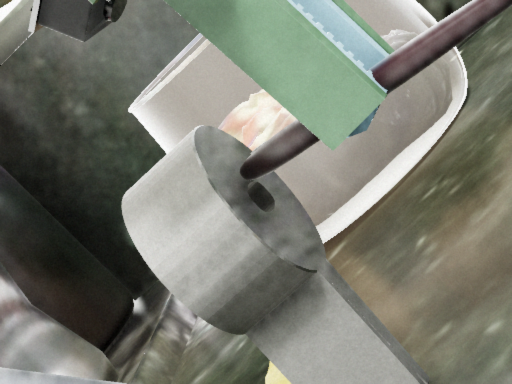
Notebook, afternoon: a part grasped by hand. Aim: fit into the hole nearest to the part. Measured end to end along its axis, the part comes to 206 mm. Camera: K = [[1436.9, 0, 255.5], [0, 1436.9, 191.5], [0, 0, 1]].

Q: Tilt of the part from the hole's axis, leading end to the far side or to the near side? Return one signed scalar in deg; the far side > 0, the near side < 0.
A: 13
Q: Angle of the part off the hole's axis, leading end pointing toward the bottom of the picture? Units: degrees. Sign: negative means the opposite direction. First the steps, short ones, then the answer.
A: Leading end at (244, 173)
50 mm back along its center line: (364, 91)
If it were straight, that would be at (360, 68)
The difference has a component of 19.7 px toward the bottom of the picture
At about 3.32 px/mm, that's 19.7 / 3.32 = 5.9 mm
Its rear end leans asin(5.9 / 50) = 7° that way, so its leading end points toward the top of the picture
So: -7
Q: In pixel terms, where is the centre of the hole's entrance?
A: (261, 196)
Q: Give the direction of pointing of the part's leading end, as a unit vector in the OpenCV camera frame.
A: [-0.72, 0.48, 0.50]
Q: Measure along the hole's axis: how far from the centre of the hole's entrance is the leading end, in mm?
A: 1.7 mm
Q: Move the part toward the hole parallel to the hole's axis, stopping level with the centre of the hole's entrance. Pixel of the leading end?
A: (241, 176)
